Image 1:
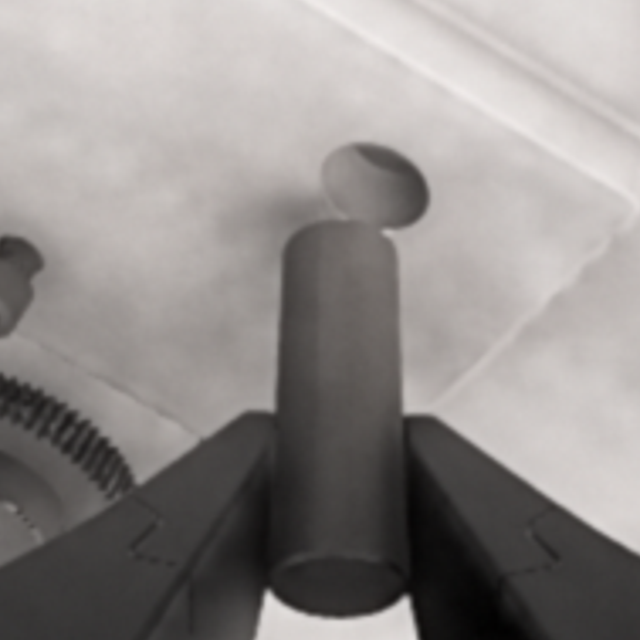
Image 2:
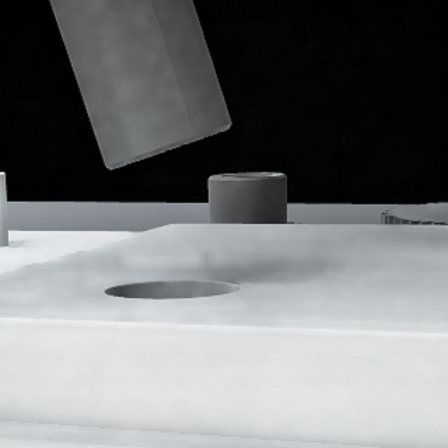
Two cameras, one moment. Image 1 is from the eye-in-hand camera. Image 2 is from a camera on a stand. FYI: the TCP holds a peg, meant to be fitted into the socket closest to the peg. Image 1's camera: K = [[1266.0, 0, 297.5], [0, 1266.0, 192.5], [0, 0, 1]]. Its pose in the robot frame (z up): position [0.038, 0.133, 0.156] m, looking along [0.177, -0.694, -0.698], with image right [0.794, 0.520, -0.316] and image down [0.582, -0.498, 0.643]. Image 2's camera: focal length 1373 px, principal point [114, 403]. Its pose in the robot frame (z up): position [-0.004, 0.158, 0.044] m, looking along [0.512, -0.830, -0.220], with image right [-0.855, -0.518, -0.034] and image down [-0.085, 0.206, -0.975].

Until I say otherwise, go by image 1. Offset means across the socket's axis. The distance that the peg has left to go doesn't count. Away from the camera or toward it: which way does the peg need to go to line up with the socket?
away

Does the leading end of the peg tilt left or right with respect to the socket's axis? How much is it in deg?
Left, 17°

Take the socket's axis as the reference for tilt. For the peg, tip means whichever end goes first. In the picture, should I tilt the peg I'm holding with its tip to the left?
No
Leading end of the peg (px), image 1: [340, 255]
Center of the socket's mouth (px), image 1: [373, 188]
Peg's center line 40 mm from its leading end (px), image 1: [338, 515]
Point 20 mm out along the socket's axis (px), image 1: [333, 281]
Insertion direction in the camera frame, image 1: [0.32, -0.64, 0.70]
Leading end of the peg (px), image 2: [169, 149]
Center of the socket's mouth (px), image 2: [172, 288]
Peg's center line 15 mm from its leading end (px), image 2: [130, 28]
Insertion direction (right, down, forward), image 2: [0.03, 0.97, 0.22]
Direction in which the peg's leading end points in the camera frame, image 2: [0.32, 0.93, 0.16]
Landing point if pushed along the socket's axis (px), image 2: [173, 291]
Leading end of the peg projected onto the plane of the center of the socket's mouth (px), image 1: [374, 176]

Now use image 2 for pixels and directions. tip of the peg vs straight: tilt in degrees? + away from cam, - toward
-3°
